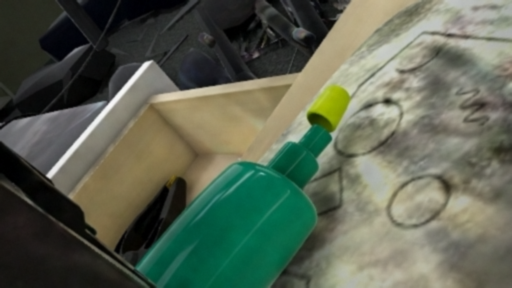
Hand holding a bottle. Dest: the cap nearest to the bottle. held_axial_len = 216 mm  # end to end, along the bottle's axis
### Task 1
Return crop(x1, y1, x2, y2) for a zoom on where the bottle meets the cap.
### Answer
crop(260, 80, 360, 180)
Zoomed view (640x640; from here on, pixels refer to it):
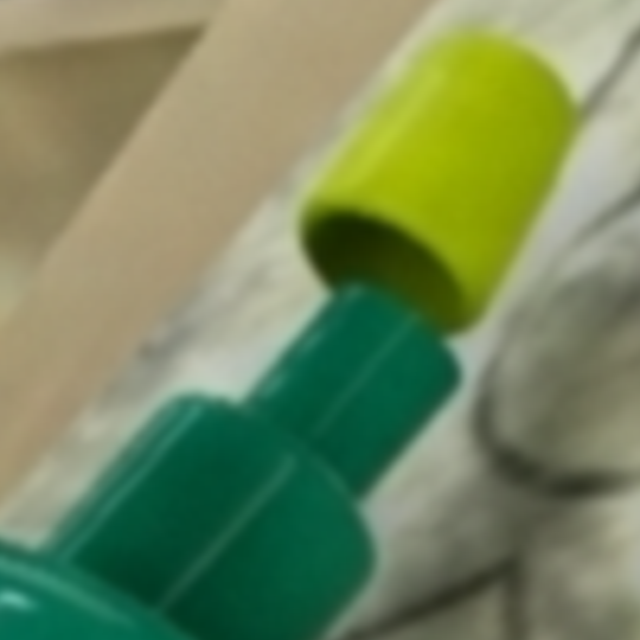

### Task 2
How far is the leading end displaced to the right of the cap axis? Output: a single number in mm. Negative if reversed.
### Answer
2.6

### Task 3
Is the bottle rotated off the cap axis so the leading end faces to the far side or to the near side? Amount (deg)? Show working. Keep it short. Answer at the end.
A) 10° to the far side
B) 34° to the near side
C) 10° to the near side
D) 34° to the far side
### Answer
If it were straight, the bottle would be seen about 60° from end-on
It's seen about 70° from end-on
Its tail end leans 70 - 60 = 10° to the far side, so its leading end points to the near side
Final answer: C

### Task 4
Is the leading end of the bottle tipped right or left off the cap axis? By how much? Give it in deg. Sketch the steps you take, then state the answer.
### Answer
Leading end at (400, 336)
10 mm back along its center line: (288, 467)
If it were straight, that would be at (315, 472)
The difference has a component of 24.5 px left
At about 18.47 px/mm, that's 24.5 / 18.47 = 1.3 mm
Its tail end leans asin(1.3 / 10) = 7° that way, so its leading end points right
Final answer: 7° right

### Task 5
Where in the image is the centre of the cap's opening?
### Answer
(384, 273)

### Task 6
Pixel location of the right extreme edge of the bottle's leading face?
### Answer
(461, 386)

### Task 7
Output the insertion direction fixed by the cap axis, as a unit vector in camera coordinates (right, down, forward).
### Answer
[0.51, -0.74, 0.44]

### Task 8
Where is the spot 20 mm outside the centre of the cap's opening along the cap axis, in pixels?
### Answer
(208, 547)

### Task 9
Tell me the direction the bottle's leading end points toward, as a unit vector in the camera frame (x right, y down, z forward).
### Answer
[0.64, -0.72, 0.27]

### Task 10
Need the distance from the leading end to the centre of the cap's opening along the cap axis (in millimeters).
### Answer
2.2

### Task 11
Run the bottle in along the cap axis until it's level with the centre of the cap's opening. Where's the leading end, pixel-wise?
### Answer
(418, 307)
